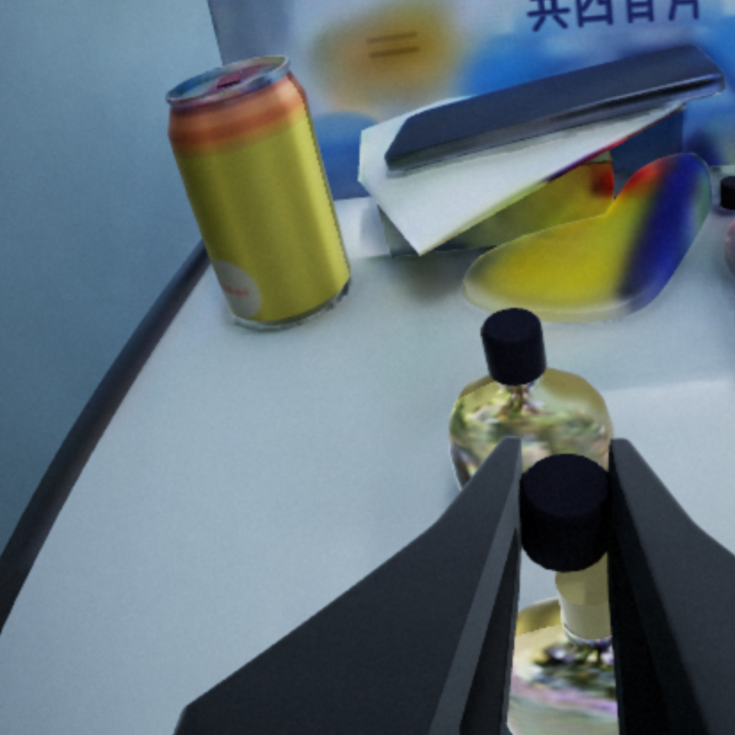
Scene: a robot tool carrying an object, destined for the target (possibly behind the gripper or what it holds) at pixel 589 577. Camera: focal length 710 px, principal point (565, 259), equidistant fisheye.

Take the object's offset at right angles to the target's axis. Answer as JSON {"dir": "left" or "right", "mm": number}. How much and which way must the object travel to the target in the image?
{"dir": "right", "mm": 2.9}
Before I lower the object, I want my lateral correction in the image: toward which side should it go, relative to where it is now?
The right.
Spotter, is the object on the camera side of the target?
No
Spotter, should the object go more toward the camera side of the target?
Yes
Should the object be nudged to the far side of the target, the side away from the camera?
No
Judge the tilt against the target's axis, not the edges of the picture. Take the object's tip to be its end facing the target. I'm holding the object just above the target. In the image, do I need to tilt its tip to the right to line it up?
Yes
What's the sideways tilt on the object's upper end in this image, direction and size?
Right, 6.3°
